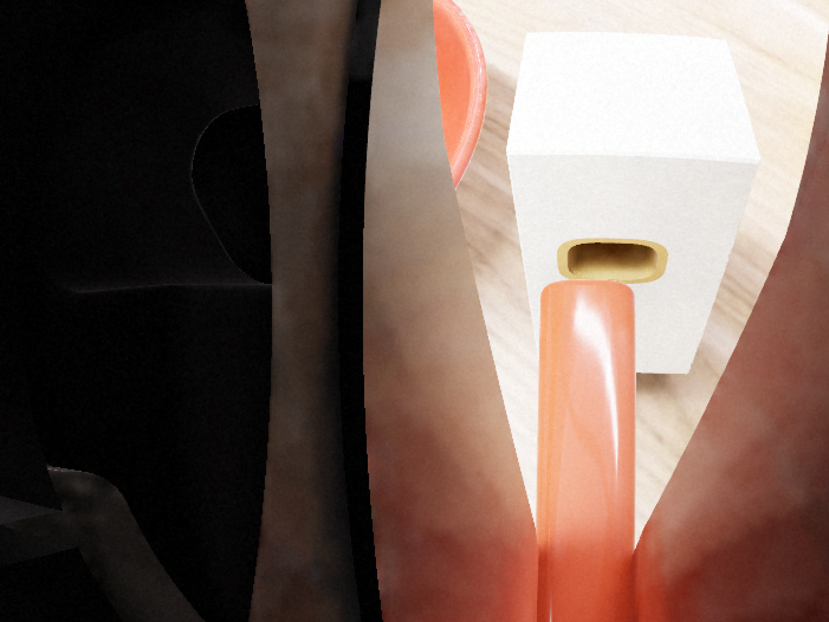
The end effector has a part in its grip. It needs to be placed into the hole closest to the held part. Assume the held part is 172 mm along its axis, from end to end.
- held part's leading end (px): (587, 290)
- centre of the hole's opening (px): (612, 261)
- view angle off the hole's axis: 53°

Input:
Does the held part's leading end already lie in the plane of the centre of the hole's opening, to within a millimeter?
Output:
no
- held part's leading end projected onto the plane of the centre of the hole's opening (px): (588, 251)
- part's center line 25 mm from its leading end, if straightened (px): (584, 395)

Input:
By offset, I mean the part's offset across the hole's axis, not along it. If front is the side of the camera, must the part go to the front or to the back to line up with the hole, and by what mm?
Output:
To the back, 3.8 mm.

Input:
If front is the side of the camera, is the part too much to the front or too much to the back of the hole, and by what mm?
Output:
Too much to the front, 3.8 mm.

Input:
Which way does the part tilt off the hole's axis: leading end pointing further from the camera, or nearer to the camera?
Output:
further

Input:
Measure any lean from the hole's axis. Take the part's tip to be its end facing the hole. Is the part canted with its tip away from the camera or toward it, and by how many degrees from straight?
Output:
Tip away from the camera, 5°

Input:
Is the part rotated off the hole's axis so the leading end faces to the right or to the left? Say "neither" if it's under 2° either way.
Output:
neither

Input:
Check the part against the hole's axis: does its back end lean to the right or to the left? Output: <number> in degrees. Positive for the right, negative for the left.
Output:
1
